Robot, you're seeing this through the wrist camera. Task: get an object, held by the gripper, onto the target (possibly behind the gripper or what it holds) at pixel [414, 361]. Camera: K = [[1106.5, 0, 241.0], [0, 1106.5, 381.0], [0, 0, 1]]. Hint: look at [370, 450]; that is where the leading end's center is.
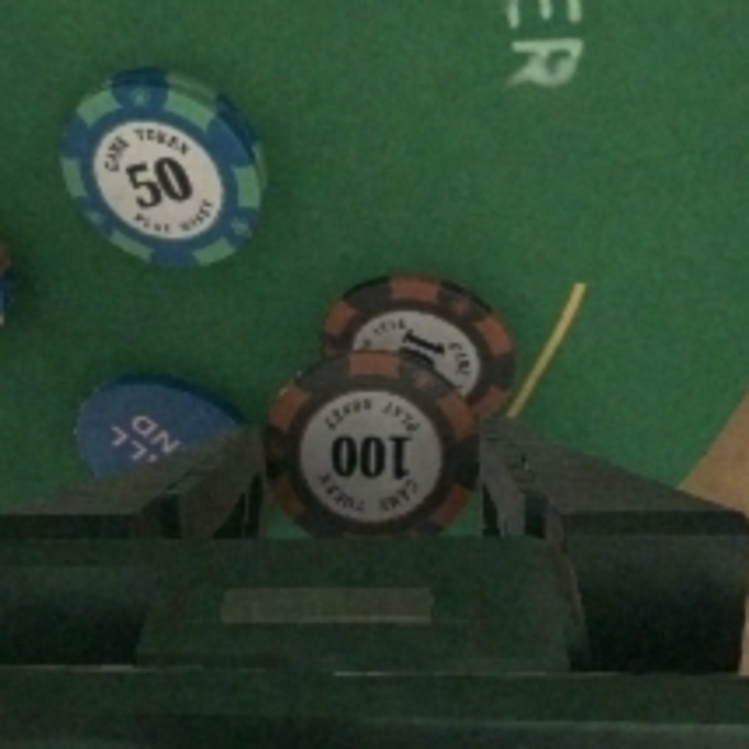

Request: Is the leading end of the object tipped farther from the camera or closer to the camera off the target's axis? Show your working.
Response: If it were straight, the object would be seen about 47° from end-on
It's seen about 21° from end-on
Its tail end leans 47 - 21 = 26° closer to the camera, so its leading end points farther from the camera
Answer: farther

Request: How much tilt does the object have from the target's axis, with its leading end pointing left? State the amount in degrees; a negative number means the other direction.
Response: 5

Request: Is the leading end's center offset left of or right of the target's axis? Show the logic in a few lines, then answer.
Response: Leading end at [370, 450], target at [414, 361]
Gap along the axis ≈ 26.1 mm
Pushed straight on, it lands at [398, 359]
Its miss has a component of 15.5 px left
Scale that way ≈ 5.02 px/mm
Offset = 15.5 / 5.02 = 3.1 mm
Answer: left

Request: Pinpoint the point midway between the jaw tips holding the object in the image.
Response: [371, 449]

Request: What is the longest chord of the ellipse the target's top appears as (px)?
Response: 200 px

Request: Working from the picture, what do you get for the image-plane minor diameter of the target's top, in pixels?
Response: 147 px

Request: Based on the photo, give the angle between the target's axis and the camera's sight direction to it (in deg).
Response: 42°

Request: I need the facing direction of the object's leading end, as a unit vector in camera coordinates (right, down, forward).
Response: [0.14, -0.30, 0.94]

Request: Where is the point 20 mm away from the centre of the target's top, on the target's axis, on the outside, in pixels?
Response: [394, 430]

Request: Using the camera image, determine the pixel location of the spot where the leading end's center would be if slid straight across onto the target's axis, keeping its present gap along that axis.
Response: [387, 453]

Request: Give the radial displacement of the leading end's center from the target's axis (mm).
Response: 3.2 mm
